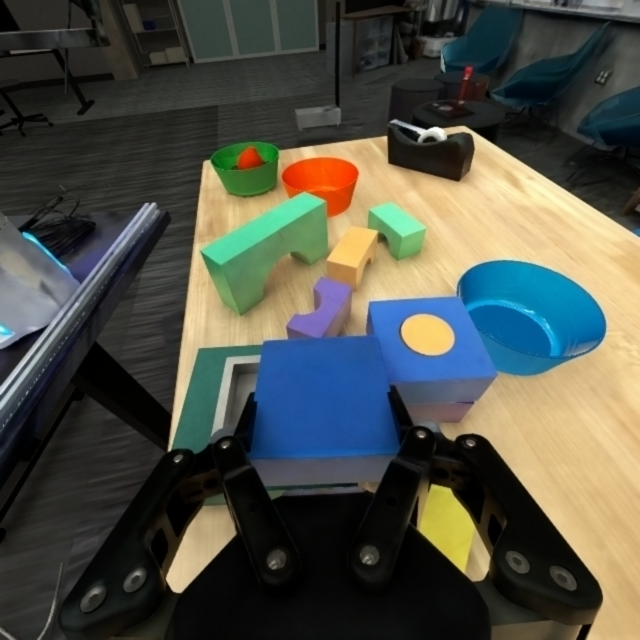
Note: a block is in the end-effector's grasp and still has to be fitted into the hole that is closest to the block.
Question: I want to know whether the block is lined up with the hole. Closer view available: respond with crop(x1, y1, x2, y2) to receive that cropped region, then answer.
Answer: crop(120, 250, 510, 640)
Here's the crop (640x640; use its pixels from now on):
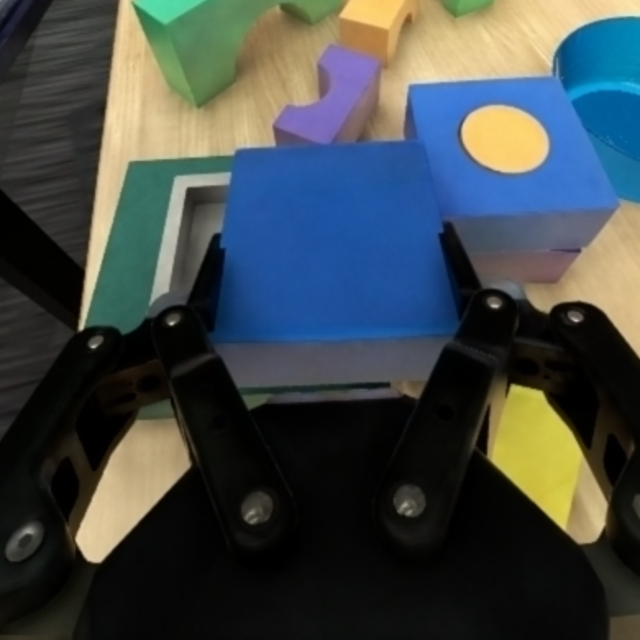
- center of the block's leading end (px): [335, 279]
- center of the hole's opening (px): [259, 256]
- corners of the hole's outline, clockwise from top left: [186, 186], [340, 177], [351, 346], [156, 357]
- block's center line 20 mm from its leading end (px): [333, 251]
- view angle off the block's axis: 29 degrees
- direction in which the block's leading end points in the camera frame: [0.05, 0.73, 0.68]
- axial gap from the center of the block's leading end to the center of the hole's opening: 27 mm
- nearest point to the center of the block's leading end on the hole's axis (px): [248, 229]
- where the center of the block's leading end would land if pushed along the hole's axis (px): [338, 304]
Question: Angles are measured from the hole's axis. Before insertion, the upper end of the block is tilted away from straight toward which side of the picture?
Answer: Right
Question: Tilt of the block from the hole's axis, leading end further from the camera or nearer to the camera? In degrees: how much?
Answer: nearer, 7 degrees
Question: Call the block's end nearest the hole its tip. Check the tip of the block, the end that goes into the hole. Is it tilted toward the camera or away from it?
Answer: Toward the camera
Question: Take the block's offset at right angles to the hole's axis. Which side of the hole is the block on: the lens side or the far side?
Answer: the lens side
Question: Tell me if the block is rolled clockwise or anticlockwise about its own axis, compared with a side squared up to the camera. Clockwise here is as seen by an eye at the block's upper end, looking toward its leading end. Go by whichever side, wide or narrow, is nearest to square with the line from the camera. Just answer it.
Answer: clockwise
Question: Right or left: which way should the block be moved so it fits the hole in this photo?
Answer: left
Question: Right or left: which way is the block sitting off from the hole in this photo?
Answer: right
